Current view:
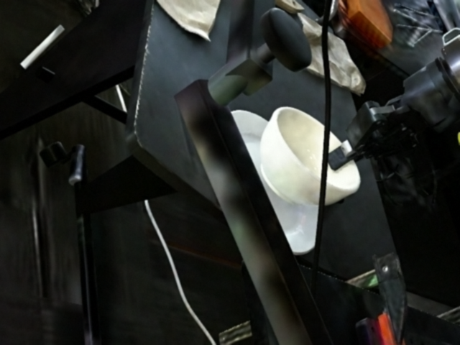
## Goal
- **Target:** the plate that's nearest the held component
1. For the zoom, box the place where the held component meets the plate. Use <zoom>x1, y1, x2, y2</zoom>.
<zoom>160, 40, 430, 310</zoom>
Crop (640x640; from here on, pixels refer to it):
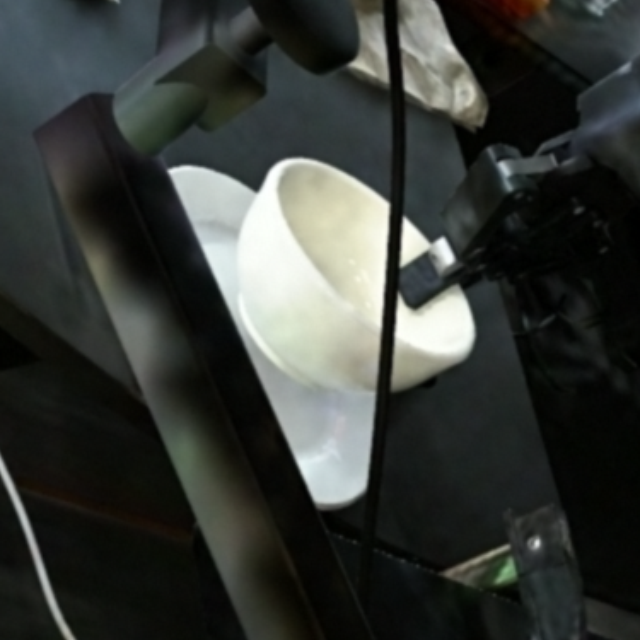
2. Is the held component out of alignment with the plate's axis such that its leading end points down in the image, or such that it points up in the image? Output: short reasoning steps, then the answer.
Leading end at (293, 338)
50 mm back along its center line: (358, 273)
If it were straight, that would be at (371, 293)
The difference has a component of 24.5 px up in the image
At about 2.04 px/mm, that's 24.5 / 2.04 = 12.0 mm
Its rear end leans asin(12.0 / 50) = 14° that way, so its leading end points down in the image
Answer: down
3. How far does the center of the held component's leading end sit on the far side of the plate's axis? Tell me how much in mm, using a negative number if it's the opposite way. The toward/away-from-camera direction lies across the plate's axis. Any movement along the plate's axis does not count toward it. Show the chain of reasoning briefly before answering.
Leading end at (293, 338), plate at (267, 331)
Gap along the axis ≈ 10.1 mm
Pushed straight in, it lands at (278, 346)
Its miss has a component of 2.1 px away from the camera
Scale that way ≈ 0.97 px/mm
Offset = 2.1 / 0.97 = 2.2 mm
Answer: 2.2
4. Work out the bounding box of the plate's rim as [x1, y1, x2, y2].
[145, 174, 378, 495]
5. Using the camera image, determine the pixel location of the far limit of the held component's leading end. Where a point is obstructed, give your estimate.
(321, 322)
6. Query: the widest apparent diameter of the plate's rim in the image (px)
357 px
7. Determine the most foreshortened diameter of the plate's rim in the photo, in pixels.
172 px
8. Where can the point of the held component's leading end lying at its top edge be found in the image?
(245, 285)
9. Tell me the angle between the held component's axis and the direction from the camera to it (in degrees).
64°
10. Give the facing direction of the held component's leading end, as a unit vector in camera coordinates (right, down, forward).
[-0.60, 0.64, 0.47]
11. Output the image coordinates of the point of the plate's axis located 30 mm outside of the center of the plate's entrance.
(313, 305)
